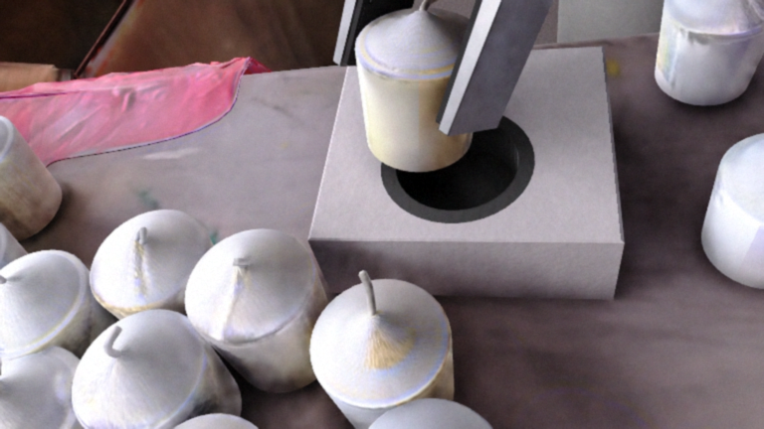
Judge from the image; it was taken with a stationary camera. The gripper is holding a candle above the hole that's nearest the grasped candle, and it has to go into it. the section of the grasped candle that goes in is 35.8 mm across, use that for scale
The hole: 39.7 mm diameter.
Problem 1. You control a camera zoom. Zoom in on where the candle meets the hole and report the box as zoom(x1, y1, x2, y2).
zoom(330, 0, 650, 320)
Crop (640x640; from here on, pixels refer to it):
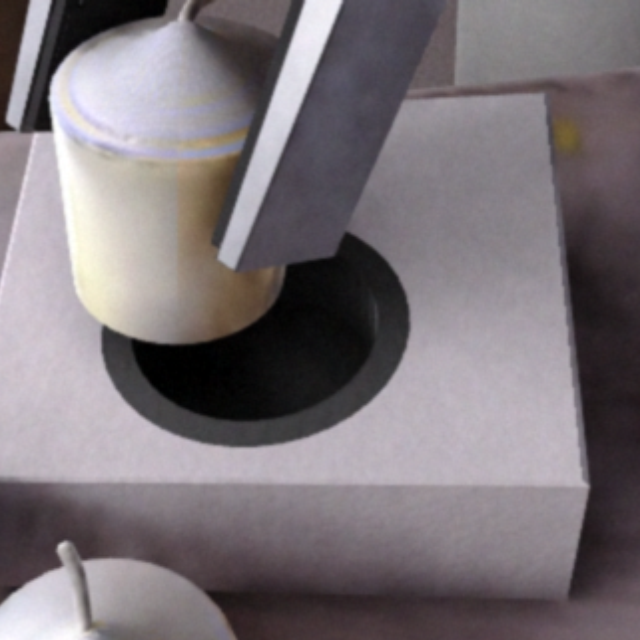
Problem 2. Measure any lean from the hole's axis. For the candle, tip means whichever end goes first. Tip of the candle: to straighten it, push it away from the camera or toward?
Away
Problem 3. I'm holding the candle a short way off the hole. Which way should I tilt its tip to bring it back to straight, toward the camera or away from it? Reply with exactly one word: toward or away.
away
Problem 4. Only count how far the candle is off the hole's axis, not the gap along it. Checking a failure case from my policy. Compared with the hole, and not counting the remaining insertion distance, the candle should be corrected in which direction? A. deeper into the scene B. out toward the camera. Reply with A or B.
B
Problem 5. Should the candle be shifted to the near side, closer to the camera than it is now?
Yes
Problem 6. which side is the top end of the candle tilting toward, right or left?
right
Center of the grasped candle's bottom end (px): (178, 281)
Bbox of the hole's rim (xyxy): [131, 234, 377, 420]
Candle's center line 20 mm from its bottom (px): (177, 182)
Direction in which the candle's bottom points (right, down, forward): [0.05, 0.68, 0.73]
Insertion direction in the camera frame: [0.17, 0.60, 0.79]
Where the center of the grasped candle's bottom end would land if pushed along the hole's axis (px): (181, 295)
